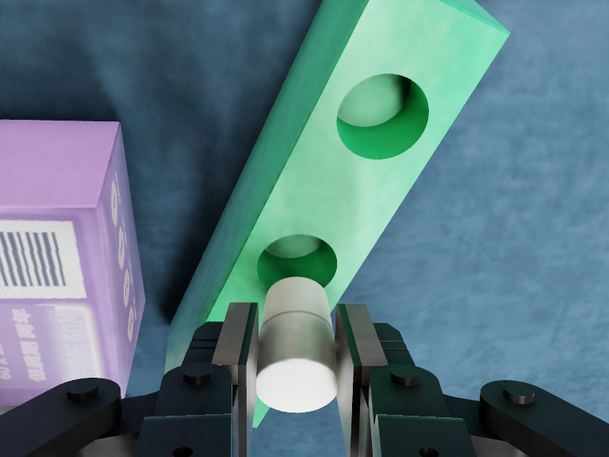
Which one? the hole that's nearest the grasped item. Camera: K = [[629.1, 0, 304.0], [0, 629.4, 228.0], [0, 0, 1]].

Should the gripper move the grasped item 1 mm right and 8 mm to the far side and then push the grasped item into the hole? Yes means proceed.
No. That move goes the wrong way. Tilt the grasped item's tail end 5° right and 2° to the near side, pivoting on its leading end. Shift the grasped item 1 mm right and 8 mm to the near side. Then guide it straight in.
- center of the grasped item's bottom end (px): (296, 298)
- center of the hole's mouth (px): (297, 267)
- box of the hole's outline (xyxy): [256, 234, 337, 297]
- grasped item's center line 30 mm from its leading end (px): (296, 387)
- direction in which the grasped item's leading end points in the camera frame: [-0.01, -0.62, 0.79]
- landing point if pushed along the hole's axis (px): (295, 289)
